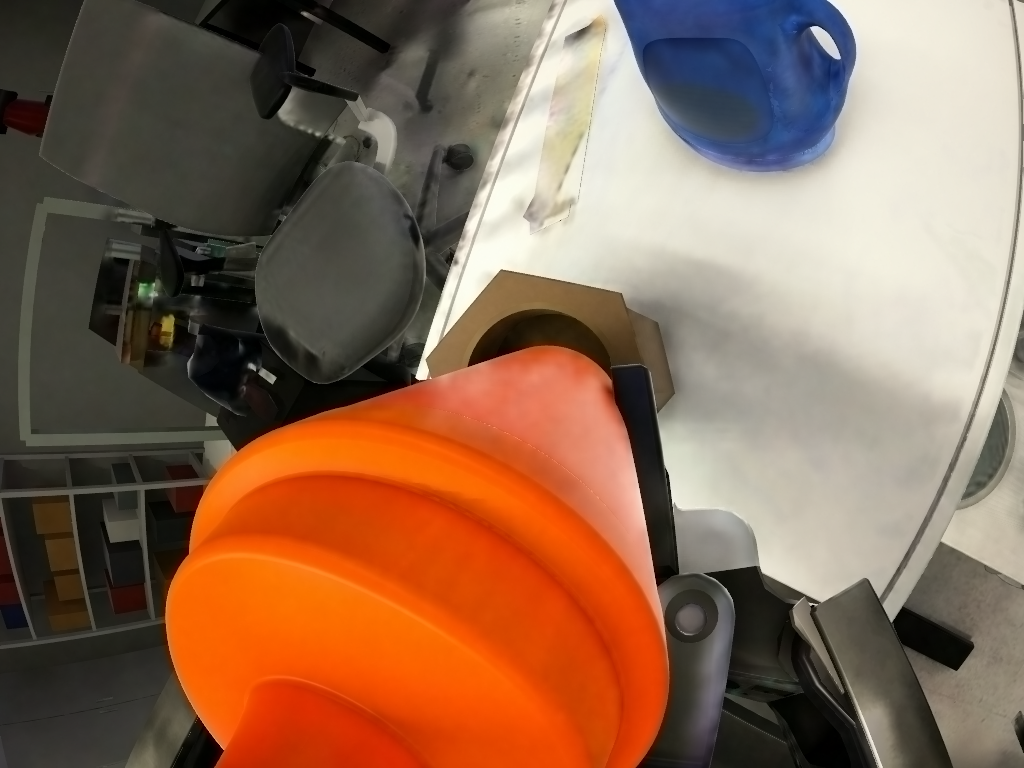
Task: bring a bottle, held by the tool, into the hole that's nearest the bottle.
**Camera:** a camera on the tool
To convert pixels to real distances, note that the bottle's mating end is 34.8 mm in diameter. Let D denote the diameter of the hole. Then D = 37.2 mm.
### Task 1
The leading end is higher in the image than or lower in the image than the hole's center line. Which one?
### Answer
lower
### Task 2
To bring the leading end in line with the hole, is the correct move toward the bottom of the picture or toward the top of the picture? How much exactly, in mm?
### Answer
up, 7 mm
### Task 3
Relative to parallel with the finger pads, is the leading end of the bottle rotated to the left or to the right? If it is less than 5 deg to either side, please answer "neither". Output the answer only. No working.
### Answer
neither
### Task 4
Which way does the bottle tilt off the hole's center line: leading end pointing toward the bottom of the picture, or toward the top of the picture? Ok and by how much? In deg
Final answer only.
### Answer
up, 1.0 deg
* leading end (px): [548, 420]
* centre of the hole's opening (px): [538, 385]
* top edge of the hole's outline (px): [539, 308]
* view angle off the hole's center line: 9.8 deg
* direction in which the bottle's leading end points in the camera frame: [0.19, -0.12, 0.97]
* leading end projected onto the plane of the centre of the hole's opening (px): [551, 415]
